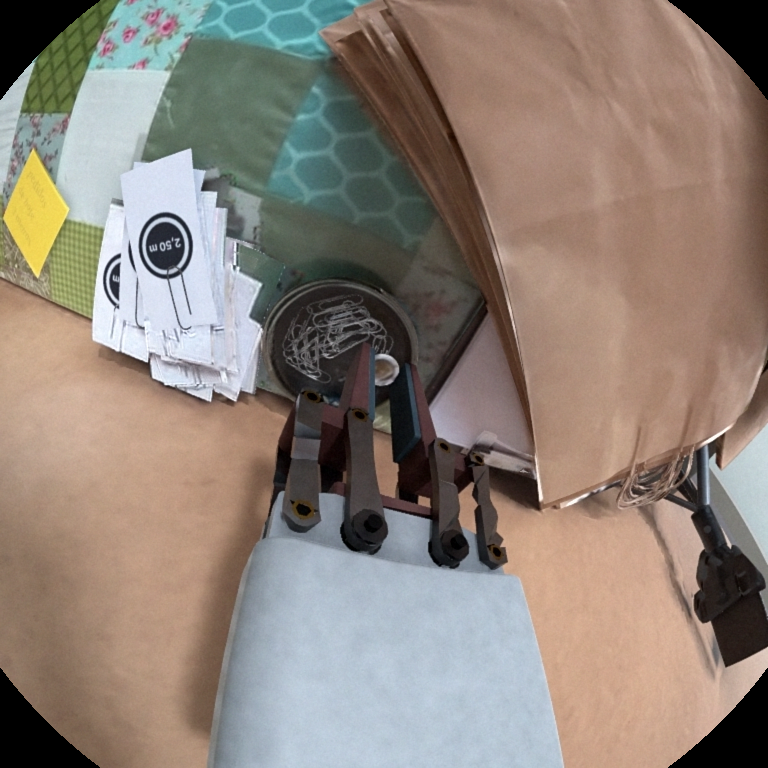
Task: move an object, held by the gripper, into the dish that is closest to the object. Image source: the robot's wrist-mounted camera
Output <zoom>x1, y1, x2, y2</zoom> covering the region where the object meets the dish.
<zoom>220, 90, 580, 450</zoom>
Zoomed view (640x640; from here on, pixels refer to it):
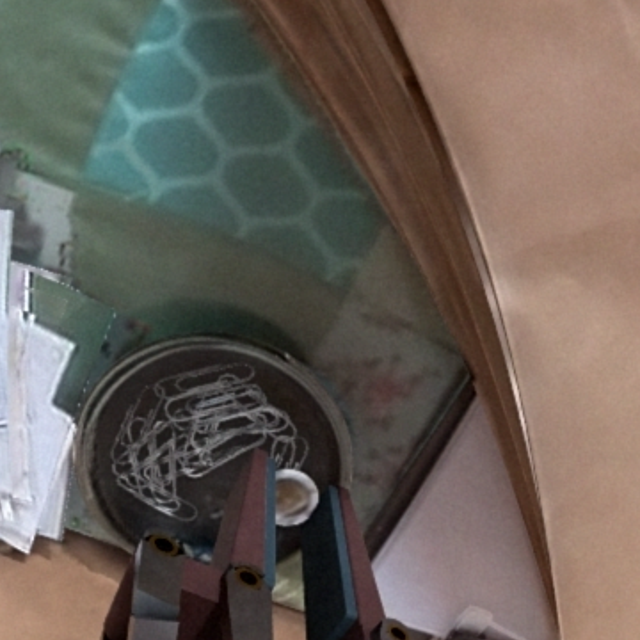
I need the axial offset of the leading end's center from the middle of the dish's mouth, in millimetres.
3.2 mm
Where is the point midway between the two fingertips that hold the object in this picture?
(288, 498)
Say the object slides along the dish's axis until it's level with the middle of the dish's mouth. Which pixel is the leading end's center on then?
(286, 491)
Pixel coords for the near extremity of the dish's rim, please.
(216, 341)
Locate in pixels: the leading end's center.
(286, 496)
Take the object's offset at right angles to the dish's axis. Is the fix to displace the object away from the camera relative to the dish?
No
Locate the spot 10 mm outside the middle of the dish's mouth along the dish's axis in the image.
(207, 488)
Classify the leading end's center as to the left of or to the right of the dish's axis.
right
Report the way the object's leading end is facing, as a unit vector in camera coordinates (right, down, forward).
[-0.02, -0.56, 0.83]
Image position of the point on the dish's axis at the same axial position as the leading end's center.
(209, 477)
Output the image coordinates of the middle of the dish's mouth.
(210, 472)
